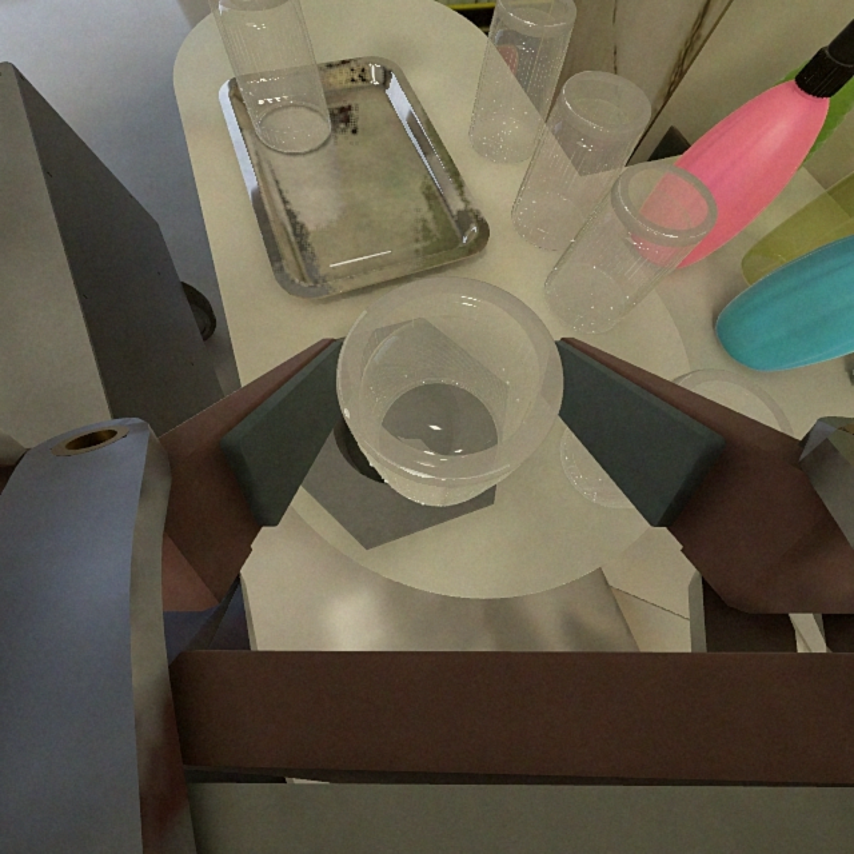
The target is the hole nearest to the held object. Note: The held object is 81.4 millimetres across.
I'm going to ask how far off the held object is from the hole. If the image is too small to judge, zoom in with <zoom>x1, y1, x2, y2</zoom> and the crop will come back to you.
<zoom>280, 270, 680, 670</zoom>
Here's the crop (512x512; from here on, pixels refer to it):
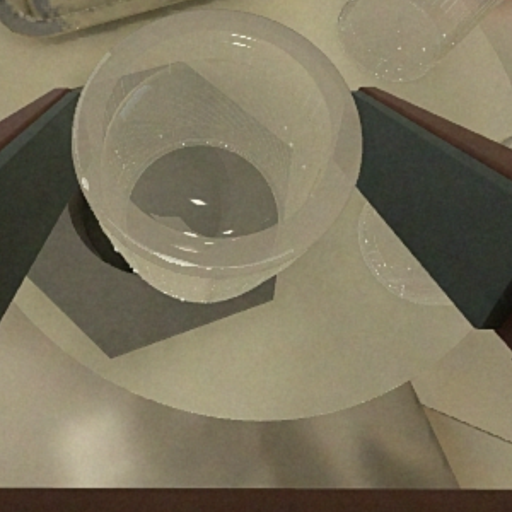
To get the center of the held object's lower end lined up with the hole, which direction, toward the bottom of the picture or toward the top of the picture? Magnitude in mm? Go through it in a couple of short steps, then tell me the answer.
Lower end at [201, 215], hole at [150, 191]
Gap along the axis ≈ 5.5 mm
Pushed straight in, it lands at [200, 218]
Its miss has a component of 25.6 px toward the bottom of the picture
Scale that way ≈ 1.92 px/mm
Offset = 25.6 / 1.92 = 13.3 mm
Final answer: 13.3 mm up
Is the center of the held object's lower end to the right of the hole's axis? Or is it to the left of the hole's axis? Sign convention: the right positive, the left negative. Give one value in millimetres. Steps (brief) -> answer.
Lower end at [201, 215], hole at [150, 191]
Gap along the axis ≈ 5.5 mm
Pushed straight in, it lands at [200, 218]
Its miss has a component of 50.2 px to the right
Scale that way ≈ 1.99 px/mm
Offset = 50.2 / 1.99 = 25.2 mm
Final answer: 25.2
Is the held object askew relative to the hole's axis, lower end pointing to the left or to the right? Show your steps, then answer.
Lower end at [201, 215]
50 mm back along its center line: [207, 183]
If it were straight, that would be at [215, 184]
The difference has a component of 8.6 px to the left
At about 2.85 px/mm, that's 8.6 / 2.85 = 3.0 mm
Its upper end leans asin(3.0 / 50) = 3° that way, so its lower end points to the right
Final answer: Right
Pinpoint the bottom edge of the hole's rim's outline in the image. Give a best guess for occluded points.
[148, 275]
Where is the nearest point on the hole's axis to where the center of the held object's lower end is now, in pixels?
[150, 188]
